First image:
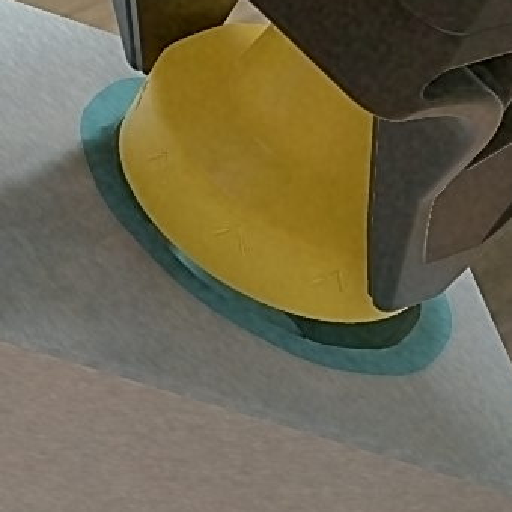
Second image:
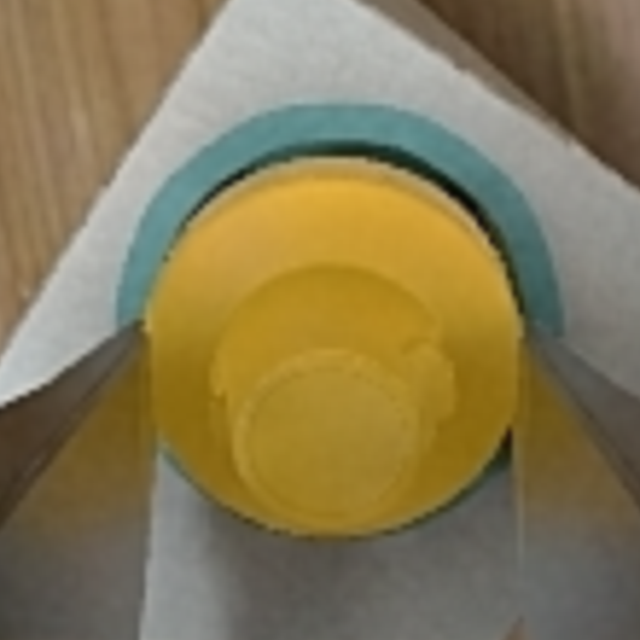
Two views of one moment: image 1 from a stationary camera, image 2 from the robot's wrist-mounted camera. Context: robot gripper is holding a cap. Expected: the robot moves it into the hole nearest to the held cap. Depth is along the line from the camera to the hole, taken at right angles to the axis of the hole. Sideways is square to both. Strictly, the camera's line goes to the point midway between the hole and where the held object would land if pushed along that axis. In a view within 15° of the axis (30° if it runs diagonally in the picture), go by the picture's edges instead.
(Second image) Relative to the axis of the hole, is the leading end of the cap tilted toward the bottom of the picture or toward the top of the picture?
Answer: Up

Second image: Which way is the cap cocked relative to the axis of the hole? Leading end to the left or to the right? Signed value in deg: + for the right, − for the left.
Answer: 1

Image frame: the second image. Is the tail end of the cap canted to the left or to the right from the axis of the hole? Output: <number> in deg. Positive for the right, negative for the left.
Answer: -1

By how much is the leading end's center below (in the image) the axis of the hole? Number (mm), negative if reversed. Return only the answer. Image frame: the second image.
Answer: 0

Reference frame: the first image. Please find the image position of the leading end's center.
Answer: (276, 200)

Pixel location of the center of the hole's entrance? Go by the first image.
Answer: (267, 223)

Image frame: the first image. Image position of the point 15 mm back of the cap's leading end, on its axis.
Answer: (331, 107)

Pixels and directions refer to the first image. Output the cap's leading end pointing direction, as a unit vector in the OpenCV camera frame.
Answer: [-0.40, 0.71, 0.58]

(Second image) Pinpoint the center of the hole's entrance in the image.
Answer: (339, 326)

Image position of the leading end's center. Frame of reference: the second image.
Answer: (332, 335)

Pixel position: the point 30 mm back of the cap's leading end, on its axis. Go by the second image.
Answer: (328, 442)

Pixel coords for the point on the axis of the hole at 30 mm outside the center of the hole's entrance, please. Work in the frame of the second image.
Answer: (343, 385)

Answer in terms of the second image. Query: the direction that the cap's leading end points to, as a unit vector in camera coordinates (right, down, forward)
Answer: [0.00, -0.33, 0.94]

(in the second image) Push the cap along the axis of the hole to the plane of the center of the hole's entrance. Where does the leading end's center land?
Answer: (332, 330)

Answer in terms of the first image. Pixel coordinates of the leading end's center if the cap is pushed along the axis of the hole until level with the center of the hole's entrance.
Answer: (261, 220)

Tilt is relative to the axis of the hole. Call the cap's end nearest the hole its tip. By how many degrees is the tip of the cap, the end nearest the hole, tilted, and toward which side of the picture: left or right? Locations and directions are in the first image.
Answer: 4° to the right
